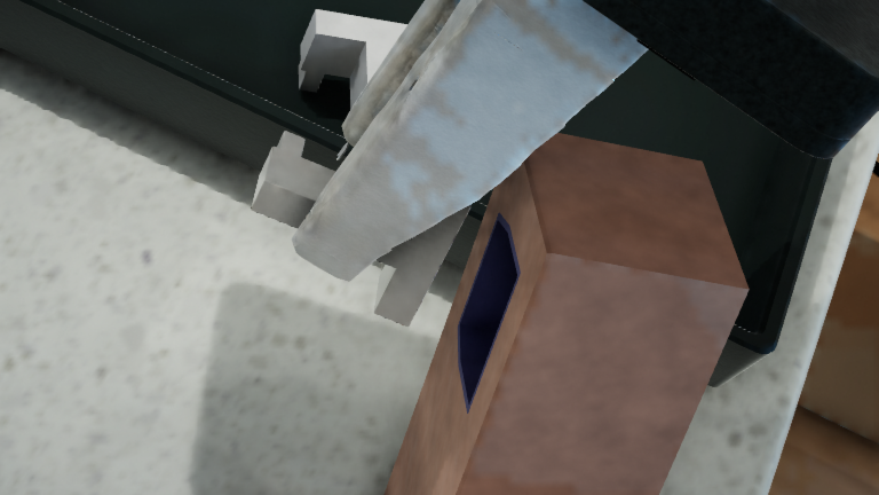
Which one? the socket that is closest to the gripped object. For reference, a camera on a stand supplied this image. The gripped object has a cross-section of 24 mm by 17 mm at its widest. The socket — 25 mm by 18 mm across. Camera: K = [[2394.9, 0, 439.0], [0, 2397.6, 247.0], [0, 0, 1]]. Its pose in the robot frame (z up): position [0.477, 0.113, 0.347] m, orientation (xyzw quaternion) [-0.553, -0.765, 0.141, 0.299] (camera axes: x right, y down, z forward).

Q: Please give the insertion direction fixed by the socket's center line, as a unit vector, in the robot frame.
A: [-0.22, 0.98, 0.00]
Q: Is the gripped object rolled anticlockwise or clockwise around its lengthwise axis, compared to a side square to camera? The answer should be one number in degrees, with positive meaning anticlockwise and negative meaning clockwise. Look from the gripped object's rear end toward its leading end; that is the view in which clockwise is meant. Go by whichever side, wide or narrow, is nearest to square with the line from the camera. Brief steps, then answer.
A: Across its leading end, its midline runs from [412, 299] to [473, 179]
Square to the camera, that would run from [413, 312] to [471, 169]
So it's rolled about 30° clockwise
=> -30
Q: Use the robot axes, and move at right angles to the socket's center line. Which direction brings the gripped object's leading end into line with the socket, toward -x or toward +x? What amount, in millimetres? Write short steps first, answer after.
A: Move toward the bottom of the picture ≈ 8.9 mm, along [0.79, 0.18, -0.58]
Move away from the viewer ≈ -5.9 mm, along [-0.57, -0.13, -0.81]
x: 8.9 × 0.79 + -5.9 × -0.57 = 10.4 mm
=> +x, 10.4 mm
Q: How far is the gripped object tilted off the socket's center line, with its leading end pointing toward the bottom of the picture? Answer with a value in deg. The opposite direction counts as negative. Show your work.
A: Leading end at [442, 240]
30 mm back along its center line: [264, 168]
If it were straight, that would be at [255, 206]
The difference has a component of 39.5 px toward the top of the picture
At about 6.54 px/mm, that's 39.5 / 6.54 = 6.0 mm
Its rear end leans asin(6.0 / 30) = 12° that way, so its leading end points toward the bottom of the picture
=> 12
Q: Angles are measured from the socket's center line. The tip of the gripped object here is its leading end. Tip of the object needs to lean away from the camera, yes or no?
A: Yes
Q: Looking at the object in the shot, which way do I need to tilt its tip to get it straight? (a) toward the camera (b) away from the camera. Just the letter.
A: b
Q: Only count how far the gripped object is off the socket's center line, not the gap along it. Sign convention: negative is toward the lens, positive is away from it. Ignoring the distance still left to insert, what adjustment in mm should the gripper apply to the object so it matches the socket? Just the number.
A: -5.9
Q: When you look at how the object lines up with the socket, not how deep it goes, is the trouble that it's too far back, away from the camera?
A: Yes
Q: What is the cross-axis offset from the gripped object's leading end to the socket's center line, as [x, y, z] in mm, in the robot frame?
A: [10.4, 2.3, -0.4]
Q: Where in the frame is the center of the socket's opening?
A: [485, 306]
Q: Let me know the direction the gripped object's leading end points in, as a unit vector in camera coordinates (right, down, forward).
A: [0.91, 0.37, 0.16]
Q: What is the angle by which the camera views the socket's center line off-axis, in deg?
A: 74°
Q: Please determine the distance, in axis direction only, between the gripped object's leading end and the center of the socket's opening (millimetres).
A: 7.1 mm
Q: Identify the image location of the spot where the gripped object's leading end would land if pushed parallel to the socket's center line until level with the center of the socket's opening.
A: [485, 248]
